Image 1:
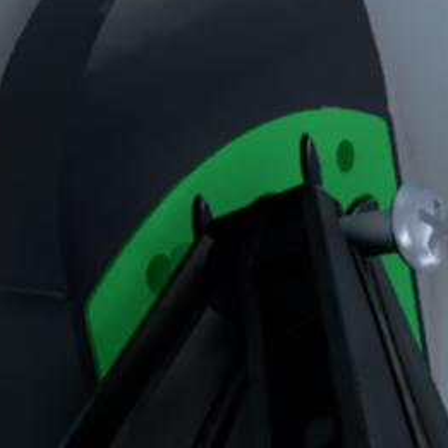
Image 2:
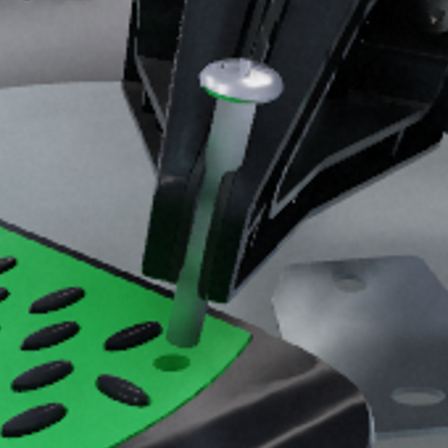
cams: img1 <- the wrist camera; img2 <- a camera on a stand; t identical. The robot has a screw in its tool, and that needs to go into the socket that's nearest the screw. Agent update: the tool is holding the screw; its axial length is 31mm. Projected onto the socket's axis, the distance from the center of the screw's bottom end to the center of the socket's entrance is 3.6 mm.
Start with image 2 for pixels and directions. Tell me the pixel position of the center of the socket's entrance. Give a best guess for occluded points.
(171, 362)
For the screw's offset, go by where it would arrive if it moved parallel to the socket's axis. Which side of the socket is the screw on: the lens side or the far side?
the lens side
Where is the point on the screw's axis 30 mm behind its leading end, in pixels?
(242, 76)
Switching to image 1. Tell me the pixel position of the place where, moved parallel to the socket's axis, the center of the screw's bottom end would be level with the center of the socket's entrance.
(155, 260)
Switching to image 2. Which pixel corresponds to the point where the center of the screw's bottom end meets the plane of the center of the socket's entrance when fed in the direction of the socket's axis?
(182, 367)
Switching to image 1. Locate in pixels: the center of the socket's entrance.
(160, 275)
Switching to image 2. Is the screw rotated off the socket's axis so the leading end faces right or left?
left
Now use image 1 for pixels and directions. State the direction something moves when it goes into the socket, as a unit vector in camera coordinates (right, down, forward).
[-0.78, 0.02, 0.62]
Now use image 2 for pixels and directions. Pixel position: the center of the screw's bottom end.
(182, 338)
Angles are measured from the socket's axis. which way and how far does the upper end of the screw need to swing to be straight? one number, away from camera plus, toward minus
+6.8°
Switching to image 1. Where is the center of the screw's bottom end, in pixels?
(183, 263)
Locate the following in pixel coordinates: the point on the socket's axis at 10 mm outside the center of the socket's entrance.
(239, 283)
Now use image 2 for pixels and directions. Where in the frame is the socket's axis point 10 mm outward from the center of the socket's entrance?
(170, 282)
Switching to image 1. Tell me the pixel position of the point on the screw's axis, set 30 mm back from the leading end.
(426, 225)
